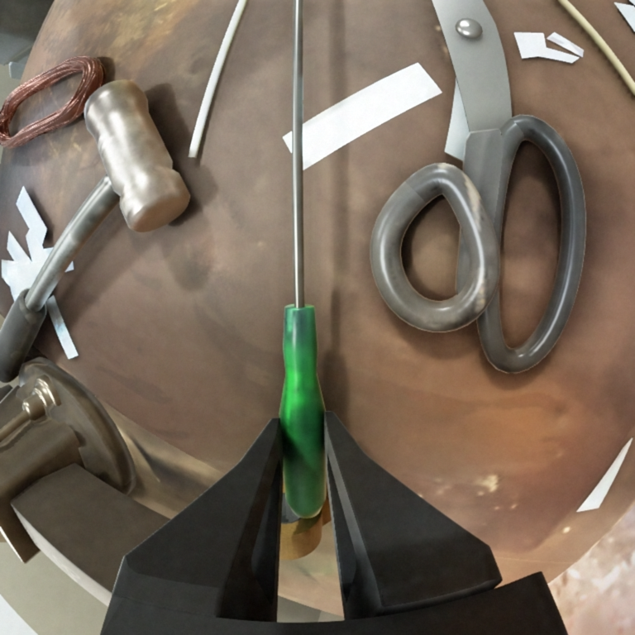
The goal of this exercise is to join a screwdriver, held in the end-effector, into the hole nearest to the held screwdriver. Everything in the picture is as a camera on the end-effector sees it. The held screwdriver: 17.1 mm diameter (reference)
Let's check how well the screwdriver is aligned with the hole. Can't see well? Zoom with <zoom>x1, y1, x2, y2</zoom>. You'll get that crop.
<zoom>210, 370, 390, 550</zoom>
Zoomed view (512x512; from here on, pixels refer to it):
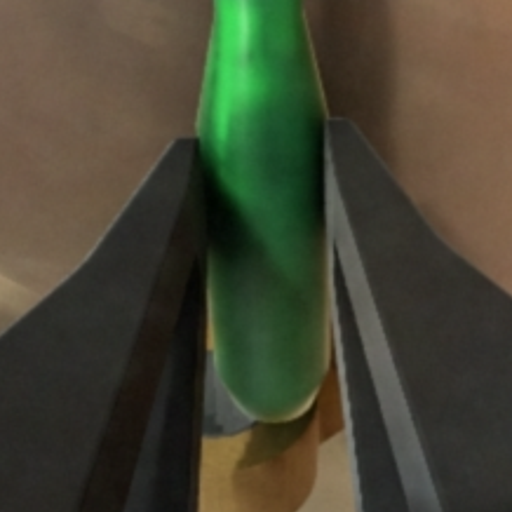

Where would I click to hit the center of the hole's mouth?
(213,392)

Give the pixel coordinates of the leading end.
(273,396)

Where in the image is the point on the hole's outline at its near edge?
(213,434)

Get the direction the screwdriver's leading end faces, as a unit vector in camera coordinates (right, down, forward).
[0.01, 0.97, 0.26]

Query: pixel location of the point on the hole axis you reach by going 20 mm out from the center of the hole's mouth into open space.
(206,305)

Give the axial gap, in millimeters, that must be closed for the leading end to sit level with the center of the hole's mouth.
1.3 mm

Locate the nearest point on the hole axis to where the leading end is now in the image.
(212,387)

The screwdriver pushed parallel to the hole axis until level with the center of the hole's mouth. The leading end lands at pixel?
(273,401)

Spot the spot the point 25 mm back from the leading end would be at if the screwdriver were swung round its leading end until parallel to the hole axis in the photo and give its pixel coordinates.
(272,283)

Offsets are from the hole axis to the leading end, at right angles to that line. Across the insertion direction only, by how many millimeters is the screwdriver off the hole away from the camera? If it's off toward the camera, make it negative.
-2.4 mm
